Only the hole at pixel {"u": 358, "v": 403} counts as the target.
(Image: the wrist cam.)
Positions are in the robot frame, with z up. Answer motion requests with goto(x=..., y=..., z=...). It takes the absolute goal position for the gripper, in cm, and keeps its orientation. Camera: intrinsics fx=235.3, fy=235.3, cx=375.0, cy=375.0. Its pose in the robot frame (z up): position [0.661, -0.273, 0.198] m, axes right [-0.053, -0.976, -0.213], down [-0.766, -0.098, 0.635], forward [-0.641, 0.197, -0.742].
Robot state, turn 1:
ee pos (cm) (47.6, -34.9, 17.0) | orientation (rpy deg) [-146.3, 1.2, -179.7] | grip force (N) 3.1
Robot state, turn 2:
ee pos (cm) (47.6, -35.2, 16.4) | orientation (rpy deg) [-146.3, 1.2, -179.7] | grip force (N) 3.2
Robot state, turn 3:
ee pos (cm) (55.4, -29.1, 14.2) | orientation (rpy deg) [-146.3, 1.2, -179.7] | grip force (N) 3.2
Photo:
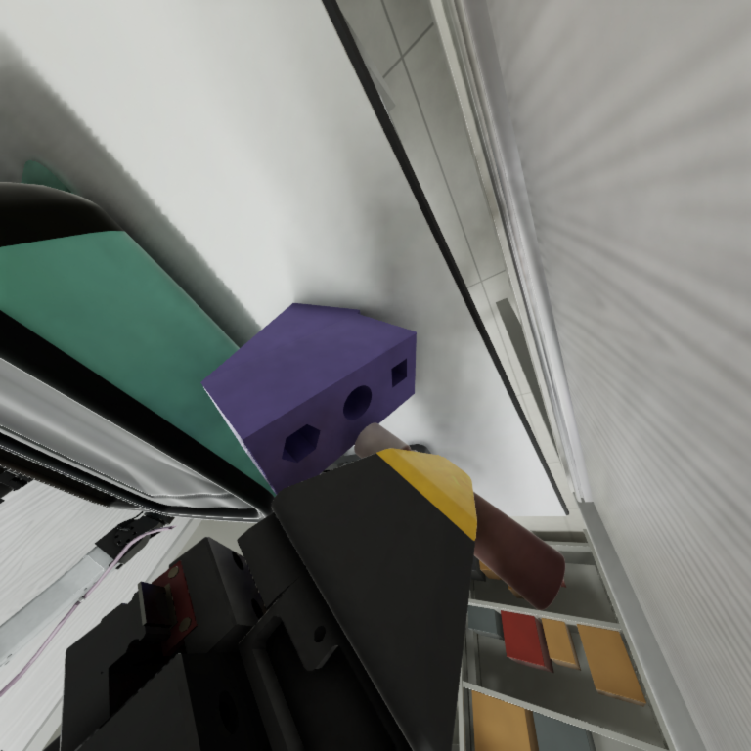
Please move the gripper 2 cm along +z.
goto(x=55.4, y=-29.1, z=16.2)

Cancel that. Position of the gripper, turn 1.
(47.6, -34.9, 17.0)
